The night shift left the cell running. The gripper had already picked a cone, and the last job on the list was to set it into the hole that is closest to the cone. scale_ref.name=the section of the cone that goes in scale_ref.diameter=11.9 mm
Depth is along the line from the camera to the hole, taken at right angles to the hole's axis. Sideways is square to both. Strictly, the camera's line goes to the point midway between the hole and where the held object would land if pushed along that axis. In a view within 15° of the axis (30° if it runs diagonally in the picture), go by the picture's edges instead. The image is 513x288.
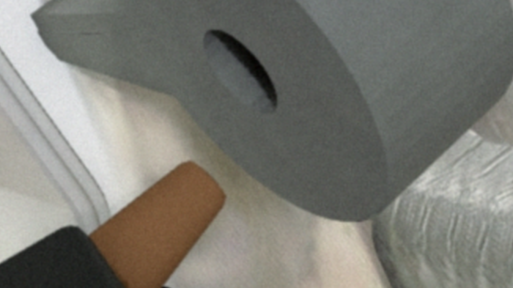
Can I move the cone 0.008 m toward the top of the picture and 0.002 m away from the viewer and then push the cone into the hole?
No. Tilt the cone's back end 5° toward the top of the picture and 12° toward the viewer, pivoting on its leading end. Then make that move, and slide it straight in.
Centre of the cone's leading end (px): (209, 177)
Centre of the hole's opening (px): (239, 72)
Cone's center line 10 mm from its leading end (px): (155, 232)
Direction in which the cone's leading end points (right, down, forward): [0.71, -0.69, 0.16]
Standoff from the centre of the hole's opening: 0.014 m
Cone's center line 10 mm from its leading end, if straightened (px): (153, 226)
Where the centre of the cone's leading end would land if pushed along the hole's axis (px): (283, 113)
